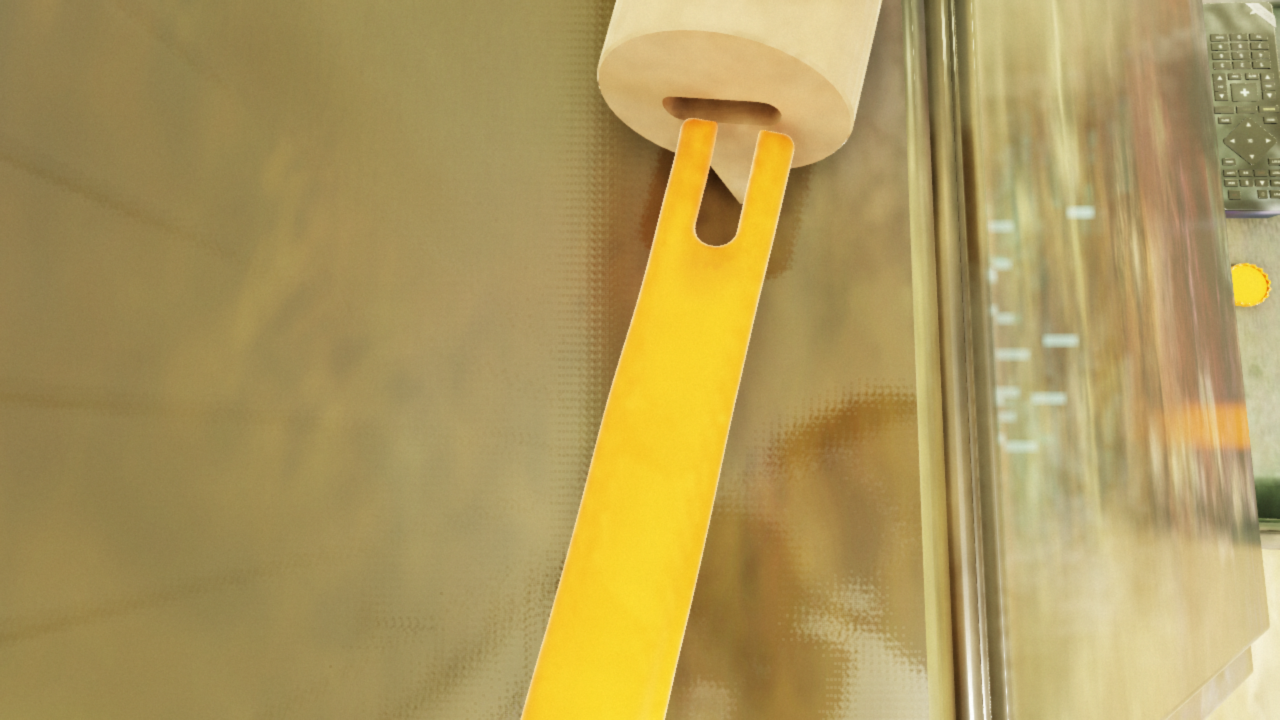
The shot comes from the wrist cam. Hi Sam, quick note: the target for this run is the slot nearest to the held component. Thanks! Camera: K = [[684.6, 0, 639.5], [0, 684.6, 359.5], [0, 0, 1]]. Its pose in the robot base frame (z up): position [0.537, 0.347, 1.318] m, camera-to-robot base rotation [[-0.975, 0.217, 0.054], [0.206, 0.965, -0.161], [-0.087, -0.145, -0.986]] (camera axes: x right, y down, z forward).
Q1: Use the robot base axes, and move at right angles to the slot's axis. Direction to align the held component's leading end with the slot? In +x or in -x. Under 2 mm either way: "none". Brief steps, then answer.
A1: Move right ≈ -4.1 mm, along [-0.89, 0.44, -0.08]
Move away from the camera ≈ -0.1 mm, along [0.07, -0.03, -1.00]
x: -4.1 × -0.89 + -0.1 × 0.07 = 3.6 mm
=> +x

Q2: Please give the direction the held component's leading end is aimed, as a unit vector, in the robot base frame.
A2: [-0.42, -0.89, -0.16]

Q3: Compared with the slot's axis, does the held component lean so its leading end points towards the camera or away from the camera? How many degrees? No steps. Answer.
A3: 9° away

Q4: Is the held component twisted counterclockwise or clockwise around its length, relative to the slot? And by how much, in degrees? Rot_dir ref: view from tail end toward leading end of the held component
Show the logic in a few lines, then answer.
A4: Across its leading end, its midline runs from (684, 120) to (795, 140)
Matched to the slot, that would run from (685, 128) to (795, 131)
So it's rolled about 14° clockwise
=> 14° clockwise

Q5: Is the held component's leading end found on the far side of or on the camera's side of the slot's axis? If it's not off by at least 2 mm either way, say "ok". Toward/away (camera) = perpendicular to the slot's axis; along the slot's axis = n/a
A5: ok
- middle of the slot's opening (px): (721, 111)
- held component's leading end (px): (739, 130)
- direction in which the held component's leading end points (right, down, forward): [0.24, -0.93, 0.28]
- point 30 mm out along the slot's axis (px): (681, 265)
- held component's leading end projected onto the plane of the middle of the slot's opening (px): (742, 116)
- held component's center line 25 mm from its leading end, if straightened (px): (707, 258)
